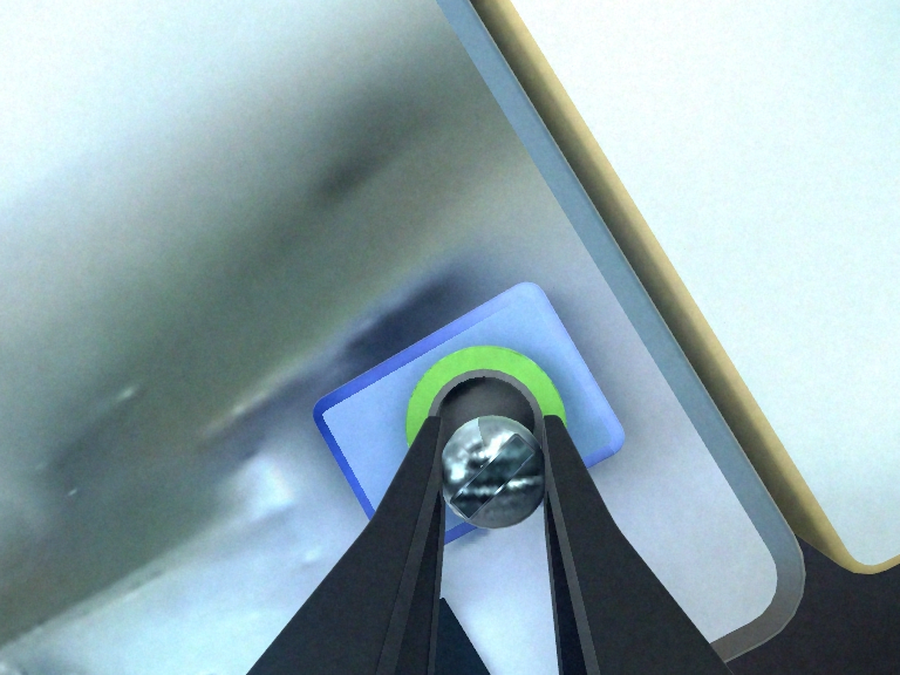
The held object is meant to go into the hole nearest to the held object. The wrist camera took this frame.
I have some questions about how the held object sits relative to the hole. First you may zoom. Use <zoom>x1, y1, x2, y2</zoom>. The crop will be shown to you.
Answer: <zoom>360, 290, 660, 590</zoom>
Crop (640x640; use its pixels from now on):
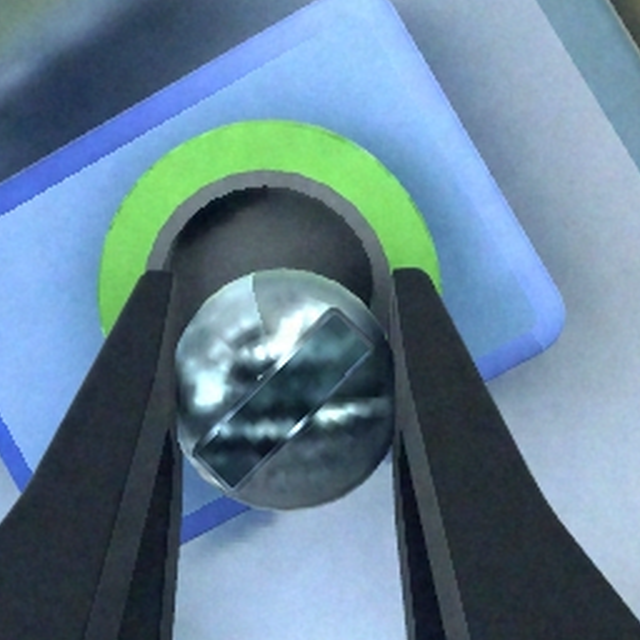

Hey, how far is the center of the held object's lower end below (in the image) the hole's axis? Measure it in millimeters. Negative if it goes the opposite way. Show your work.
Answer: Leading end at (284, 377), hole at (266, 294)
Gap along the axis ≈ 4.6 mm
Pushed straight in, it lands at (285, 366)
Its miss has a component of 72.4 px toward the bottom of the picture
Scale that way ≈ 9.12 px/mm
Offset = 72.4 / 9.12 = 7.9 mm
Answer: 7.9

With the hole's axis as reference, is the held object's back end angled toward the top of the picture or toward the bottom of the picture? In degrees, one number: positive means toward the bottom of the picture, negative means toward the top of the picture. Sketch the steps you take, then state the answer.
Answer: Leading end at (284, 377)
10 mm back along its center line: (283, 396)
If it were straight, that would be at (282, 401)
The difference has a component of 5.5 px toward the top of the picture
At about 10.27 px/mm, that's 5.5 / 10.27 = 0.5 mm
Its back end leans asin(0.5 / 10) = 3° that way, so its leading end points toward the bottom of the picture
Answer: -3

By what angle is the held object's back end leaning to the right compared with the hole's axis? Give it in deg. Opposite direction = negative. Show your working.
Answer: Leading end at (284, 377)
10 mm back along its center line: (283, 396)
If it were straight, that would be at (282, 401)
The difference has a component of 1.3 px to the right
At about 10.33 px/mm, that's 1.3 / 10.33 = 0.1 mm
Its back end leans asin(0.1 / 10) = 1° that way, so its leading end points to the left
Answer: 1
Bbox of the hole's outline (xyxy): [159, 185, 376, 402]
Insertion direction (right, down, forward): [0.10, -0.01, 0.99]
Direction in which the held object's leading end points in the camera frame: [0.09, 0.04, 1.00]
